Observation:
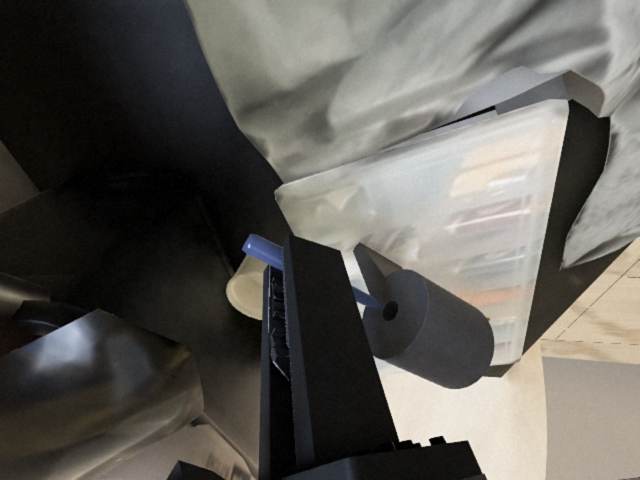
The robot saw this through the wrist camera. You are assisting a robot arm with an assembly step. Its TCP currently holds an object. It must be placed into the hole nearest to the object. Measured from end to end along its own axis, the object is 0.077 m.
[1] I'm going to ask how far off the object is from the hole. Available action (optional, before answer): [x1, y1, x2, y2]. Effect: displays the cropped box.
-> [330, 250, 430, 350]
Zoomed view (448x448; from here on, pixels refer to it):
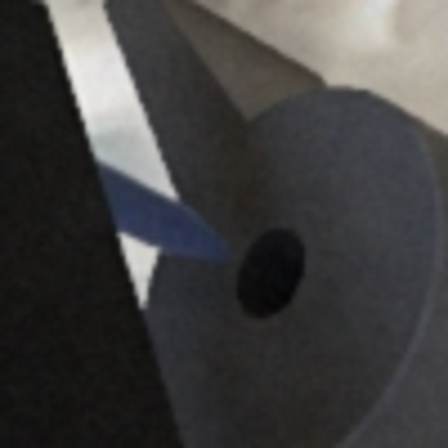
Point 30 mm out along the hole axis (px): [68, 167]
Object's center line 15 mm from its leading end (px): [123, 204]
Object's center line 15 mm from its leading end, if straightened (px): [125, 202]
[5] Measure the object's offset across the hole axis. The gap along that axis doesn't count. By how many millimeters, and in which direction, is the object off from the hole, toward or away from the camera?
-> 1.5 mm away from the camera
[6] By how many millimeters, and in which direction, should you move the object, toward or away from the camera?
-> 1.5 mm toward the camera
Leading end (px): [225, 253]
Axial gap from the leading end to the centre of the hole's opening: 5.7 mm
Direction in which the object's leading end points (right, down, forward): [0.85, 0.45, 0.27]
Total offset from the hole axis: 1.6 mm
